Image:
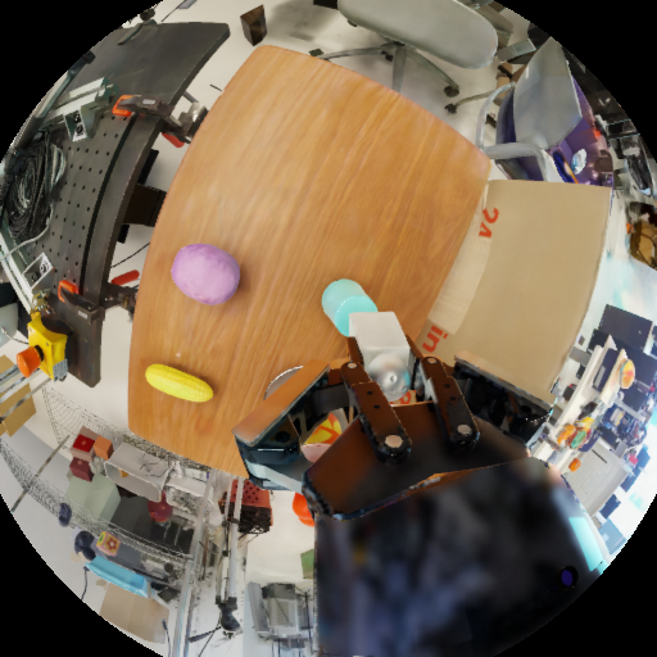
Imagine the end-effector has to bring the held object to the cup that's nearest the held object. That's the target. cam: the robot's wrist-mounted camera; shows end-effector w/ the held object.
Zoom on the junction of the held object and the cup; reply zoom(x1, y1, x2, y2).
zoom(300, 250, 460, 410)
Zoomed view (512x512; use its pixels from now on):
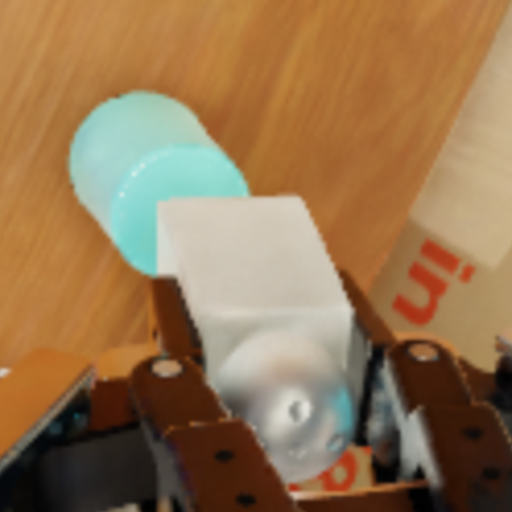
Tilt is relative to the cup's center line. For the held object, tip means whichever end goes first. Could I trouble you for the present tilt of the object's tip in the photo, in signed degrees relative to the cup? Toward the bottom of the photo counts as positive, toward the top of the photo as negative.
-2.8°
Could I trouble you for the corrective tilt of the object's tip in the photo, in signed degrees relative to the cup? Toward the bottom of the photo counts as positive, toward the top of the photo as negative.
+2.8°
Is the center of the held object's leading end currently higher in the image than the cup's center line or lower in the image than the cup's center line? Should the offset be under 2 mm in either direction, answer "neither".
lower
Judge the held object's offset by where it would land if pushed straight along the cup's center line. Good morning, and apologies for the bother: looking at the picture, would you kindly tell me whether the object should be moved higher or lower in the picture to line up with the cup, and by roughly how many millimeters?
Higher, by 6.2 mm
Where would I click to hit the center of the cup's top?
[183, 215]
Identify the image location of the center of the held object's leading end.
[228, 263]
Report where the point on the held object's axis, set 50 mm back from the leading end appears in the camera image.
[266, 363]
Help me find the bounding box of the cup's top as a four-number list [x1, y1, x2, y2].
[113, 146, 251, 282]
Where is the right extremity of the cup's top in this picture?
[252, 213]
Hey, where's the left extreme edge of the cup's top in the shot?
[112, 218]
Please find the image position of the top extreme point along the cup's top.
[185, 145]
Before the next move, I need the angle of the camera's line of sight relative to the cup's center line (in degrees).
21.0°
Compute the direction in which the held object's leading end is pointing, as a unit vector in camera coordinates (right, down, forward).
[0.01, -0.37, 0.93]
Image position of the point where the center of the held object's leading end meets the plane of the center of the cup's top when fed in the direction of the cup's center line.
[206, 236]
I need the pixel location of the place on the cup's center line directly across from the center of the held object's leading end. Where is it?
[204, 240]
